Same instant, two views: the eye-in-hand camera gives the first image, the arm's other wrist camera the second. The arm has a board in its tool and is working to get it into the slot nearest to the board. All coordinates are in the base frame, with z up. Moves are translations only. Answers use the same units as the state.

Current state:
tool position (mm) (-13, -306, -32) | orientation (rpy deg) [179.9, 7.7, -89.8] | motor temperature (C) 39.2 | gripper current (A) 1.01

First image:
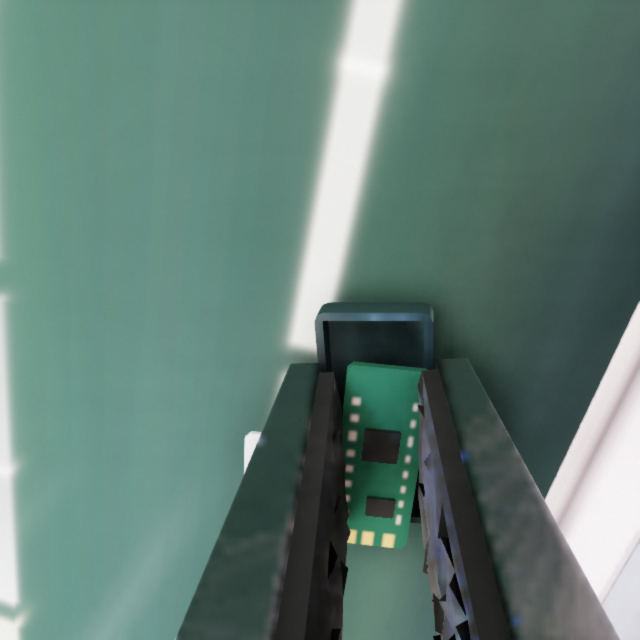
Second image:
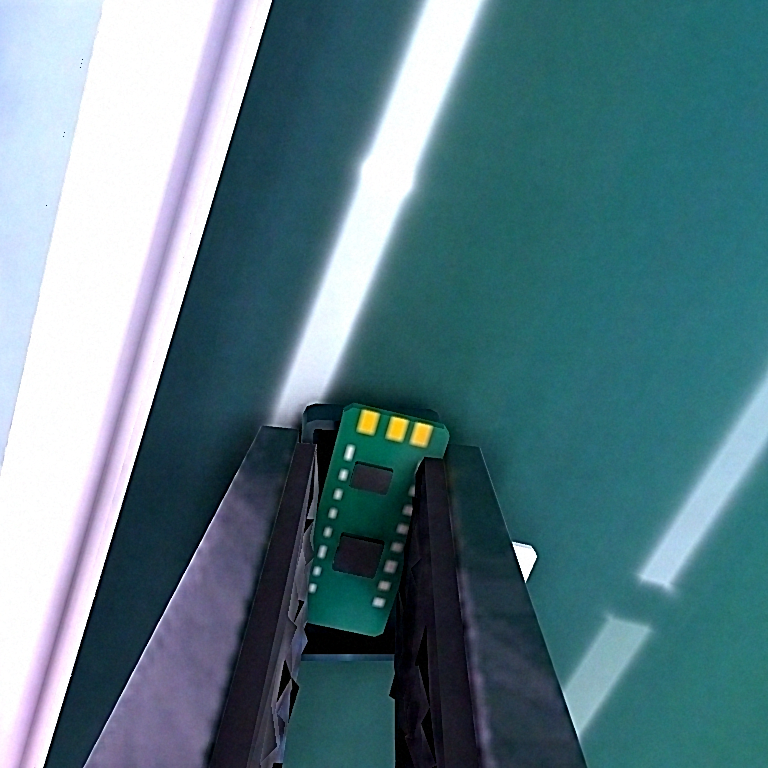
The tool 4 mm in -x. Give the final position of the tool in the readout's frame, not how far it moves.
(-17, -306, -32)

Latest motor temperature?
39.2 C

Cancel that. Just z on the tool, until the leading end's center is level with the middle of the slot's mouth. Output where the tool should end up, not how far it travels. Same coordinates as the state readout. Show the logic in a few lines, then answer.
Now at (-13, -306, -32)
Move by (0, 0, -1)
x: -13 + 0 = -13
y: -306 + 0 = -306
z: -32 - 1 = -33
Final answer: (-13, -306, -33)
